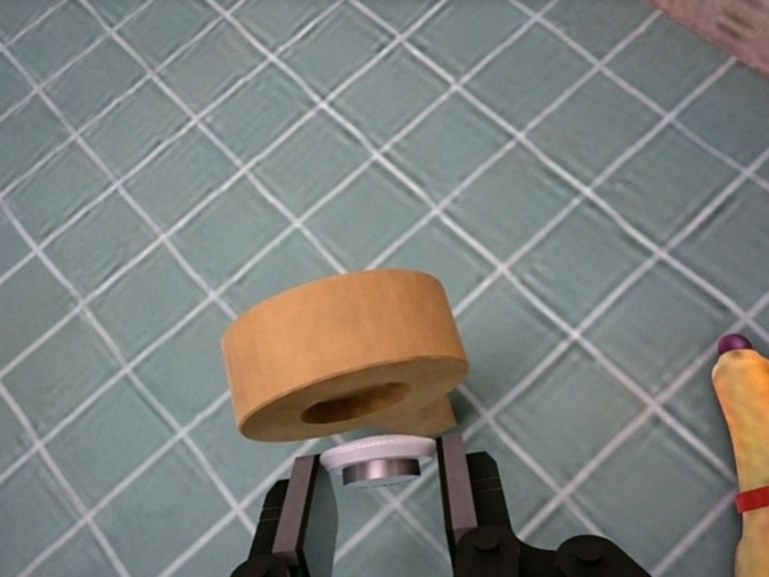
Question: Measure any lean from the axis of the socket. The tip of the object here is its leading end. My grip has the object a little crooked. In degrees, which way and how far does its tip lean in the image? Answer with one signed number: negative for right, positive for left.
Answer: -9°

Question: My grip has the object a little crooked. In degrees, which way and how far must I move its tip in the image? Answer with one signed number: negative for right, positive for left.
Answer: 9°

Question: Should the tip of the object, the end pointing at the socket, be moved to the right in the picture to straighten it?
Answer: No

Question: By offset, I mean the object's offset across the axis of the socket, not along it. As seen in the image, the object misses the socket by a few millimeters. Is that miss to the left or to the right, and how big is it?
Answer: To the right, 2.8 mm

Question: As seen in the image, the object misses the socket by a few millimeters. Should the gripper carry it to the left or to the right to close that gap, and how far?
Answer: To the left, 2.8 mm

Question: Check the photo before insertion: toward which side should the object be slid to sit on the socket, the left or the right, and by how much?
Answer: The left, 2.8 mm

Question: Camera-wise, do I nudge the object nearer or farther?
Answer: farther

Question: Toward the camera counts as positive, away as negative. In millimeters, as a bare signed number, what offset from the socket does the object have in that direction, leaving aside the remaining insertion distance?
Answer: 10.8

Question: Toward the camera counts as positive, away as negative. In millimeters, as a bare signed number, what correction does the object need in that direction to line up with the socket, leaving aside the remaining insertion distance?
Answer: -10.8
